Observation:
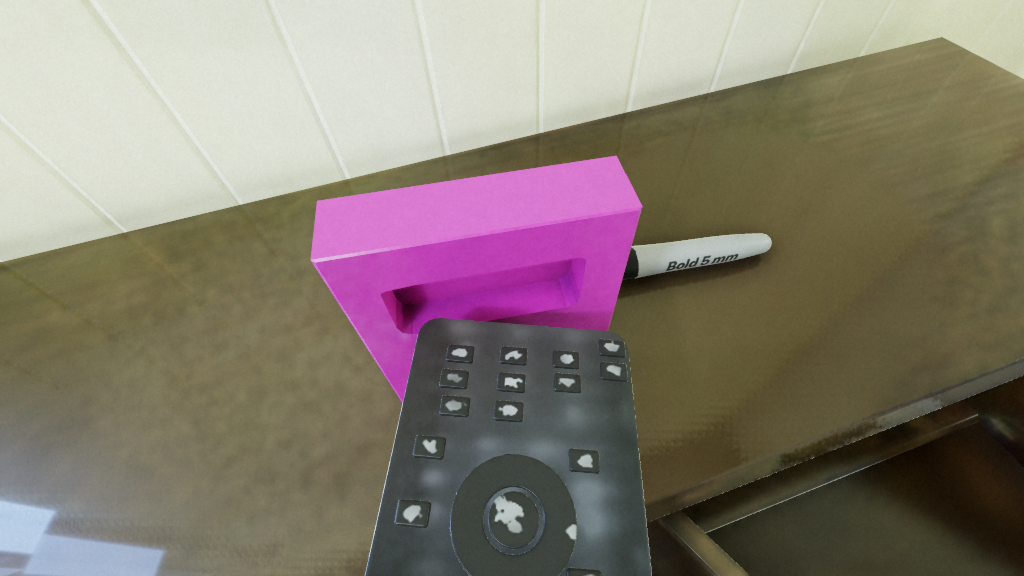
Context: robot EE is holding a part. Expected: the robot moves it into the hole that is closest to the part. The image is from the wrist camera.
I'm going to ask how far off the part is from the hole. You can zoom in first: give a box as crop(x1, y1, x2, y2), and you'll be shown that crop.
crop(220, 46, 750, 576)
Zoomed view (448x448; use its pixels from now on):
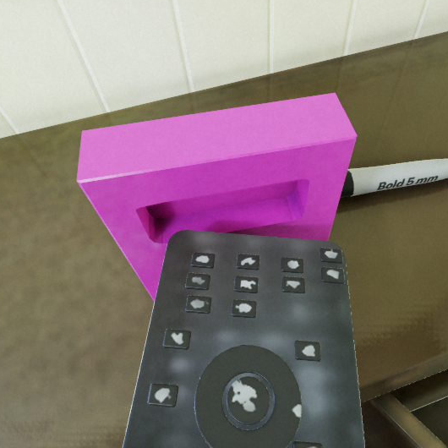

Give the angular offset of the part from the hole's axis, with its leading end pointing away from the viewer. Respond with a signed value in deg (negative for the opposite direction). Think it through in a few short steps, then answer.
If it were straight, the part would be seen about 62° from end-on
It's seen about 61° from end-on
Its rear end leans 62 - 61 = 1° toward the viewer, so its leading end points away from the viewer
Final answer: 1

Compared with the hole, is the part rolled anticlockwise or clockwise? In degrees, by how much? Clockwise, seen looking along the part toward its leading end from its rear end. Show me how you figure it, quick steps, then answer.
Across its leading end, its midline runs from (179, 244) to (331, 256)
Matched to the hole, that would run from (180, 247) to (332, 253)
So it's rolled about 5° clockwise
Final answer: 5 degrees clockwise

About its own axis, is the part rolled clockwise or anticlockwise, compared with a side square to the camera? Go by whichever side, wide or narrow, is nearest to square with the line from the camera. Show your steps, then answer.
Across its leading end, its midline runs from (179, 244) to (331, 256)
Square to the camera, that would run from (179, 245) to (331, 254)
So it's rolled about 2° clockwise
Final answer: clockwise

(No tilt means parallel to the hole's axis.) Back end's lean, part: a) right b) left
b

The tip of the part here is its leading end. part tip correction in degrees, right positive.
-14

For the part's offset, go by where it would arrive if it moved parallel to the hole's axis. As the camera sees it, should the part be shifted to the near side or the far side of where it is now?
the near side

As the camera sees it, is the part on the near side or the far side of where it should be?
the far side

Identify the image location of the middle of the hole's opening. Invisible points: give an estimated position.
(226, 213)

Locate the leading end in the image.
(255, 250)

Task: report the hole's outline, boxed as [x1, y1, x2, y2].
[134, 177, 310, 245]

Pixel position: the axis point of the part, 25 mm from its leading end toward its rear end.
(251, 319)

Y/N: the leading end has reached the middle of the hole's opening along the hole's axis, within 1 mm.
no

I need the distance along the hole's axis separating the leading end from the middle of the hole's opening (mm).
12.9

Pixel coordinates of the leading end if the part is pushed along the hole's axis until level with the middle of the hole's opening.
(248, 220)
